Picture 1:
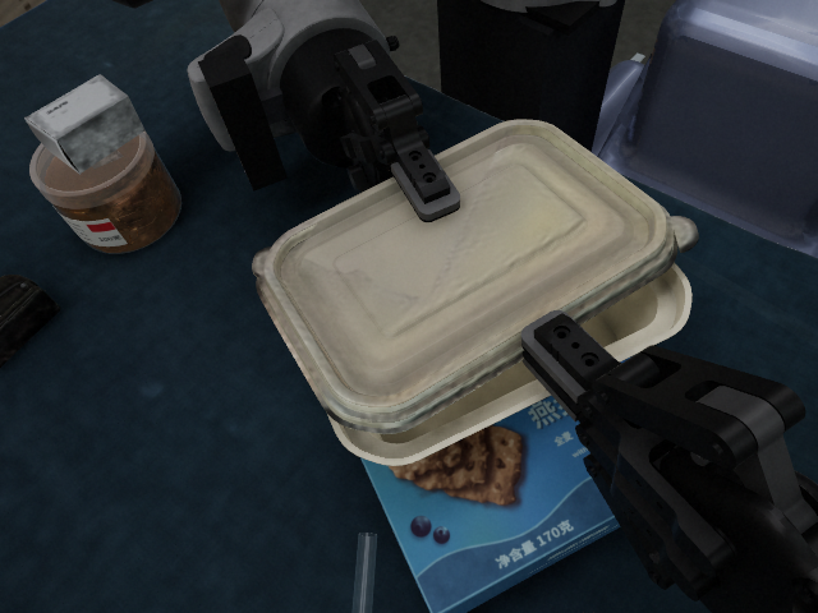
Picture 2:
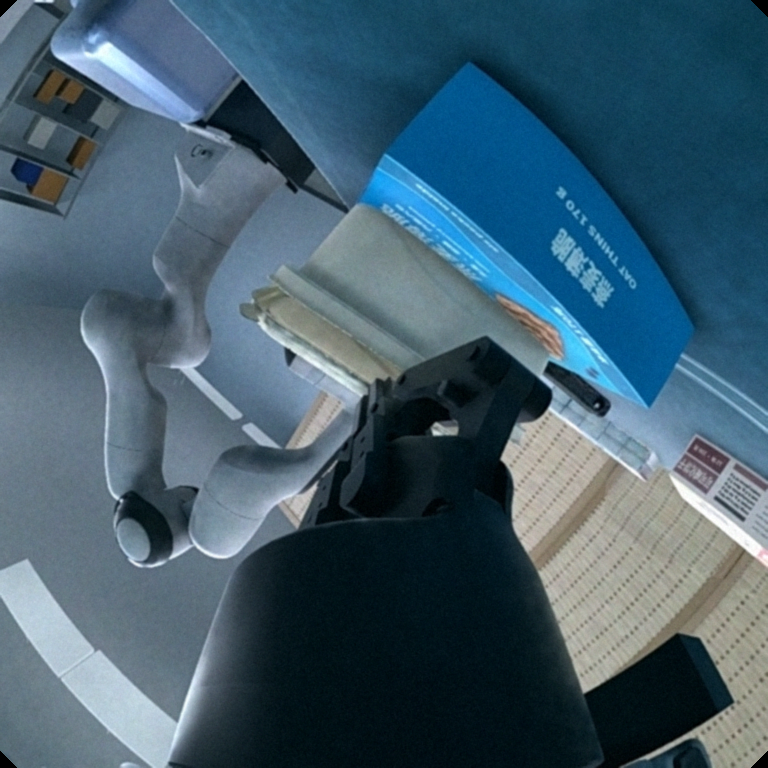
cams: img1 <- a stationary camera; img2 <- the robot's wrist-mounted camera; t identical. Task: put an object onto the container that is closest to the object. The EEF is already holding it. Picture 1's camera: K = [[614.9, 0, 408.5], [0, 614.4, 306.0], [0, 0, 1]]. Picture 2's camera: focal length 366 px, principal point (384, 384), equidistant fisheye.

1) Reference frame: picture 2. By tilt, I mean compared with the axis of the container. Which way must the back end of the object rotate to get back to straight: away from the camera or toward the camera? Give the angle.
Toward the camera, 5.6°
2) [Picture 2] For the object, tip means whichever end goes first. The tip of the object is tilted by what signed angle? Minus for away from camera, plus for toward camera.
+5.6°
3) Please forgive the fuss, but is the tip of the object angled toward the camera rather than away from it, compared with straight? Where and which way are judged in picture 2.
Yes
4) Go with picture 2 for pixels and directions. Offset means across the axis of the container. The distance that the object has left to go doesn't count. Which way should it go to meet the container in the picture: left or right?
Right
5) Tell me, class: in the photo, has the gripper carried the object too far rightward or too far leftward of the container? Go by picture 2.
It has carried it too far leftward.
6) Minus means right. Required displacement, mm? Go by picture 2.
-4 mm
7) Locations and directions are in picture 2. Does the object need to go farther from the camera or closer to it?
Closer to the camera, by 17 mm.
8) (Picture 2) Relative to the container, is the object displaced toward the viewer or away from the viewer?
Away from the viewer
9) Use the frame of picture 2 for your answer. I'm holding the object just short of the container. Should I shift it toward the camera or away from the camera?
I should shift it toward the camera.
